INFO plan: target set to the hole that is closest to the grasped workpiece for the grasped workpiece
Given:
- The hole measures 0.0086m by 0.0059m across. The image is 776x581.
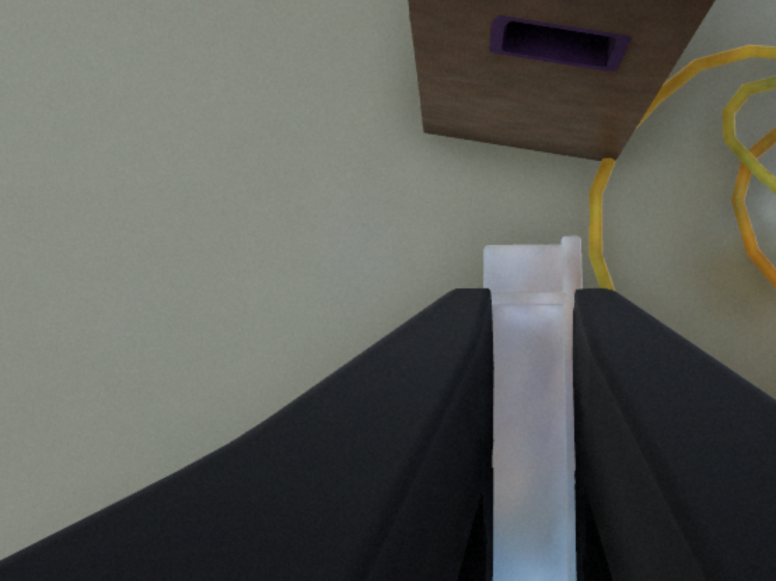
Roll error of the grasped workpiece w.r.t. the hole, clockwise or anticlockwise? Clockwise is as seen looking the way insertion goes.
anticlockwise

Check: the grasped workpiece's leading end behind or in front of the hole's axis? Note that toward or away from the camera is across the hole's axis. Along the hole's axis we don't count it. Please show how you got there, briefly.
Leading end at (532, 241), hole at (557, 44)
Gap along the axis ≈ 15.0 mm
Pushed straight in, it lands at (558, 66)
Its miss has a component of 21.4 px away from the viewer
Scale that way ≈ 4.99 px/mm
Offset = 21.4 / 4.99 = 4.3 mm
=> behind

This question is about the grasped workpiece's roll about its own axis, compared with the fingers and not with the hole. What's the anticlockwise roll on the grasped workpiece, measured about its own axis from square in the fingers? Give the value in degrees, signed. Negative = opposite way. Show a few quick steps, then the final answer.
Across its leading end, its midline runs from (485, 242) to (580, 241)
Square in the fingers, that would run from (484, 242) to (580, 241)
So it's rolled about 1° anticlockwise
=> 1

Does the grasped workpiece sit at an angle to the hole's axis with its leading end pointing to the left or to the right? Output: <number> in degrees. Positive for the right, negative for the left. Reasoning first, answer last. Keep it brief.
Leading end at (532, 241)
20 mm back along its center line: (534, 508)
If it were straight, that would be at (493, 504)
The difference has a component of 41.1 px to the right
At about 13.61 px/mm, that's 41.1 / 13.61 = 3.0 mm
Its rear end leans asin(3.0 / 20) = 9° that way, so its leading end points to the left
=> -9

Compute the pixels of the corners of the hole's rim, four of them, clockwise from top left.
(504, 20), (617, 38), (605, 67), (501, 51)

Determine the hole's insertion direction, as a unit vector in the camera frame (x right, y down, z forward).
[0.15, -0.96, 0.24]

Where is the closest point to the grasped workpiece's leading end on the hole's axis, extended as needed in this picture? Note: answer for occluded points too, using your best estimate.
(529, 229)
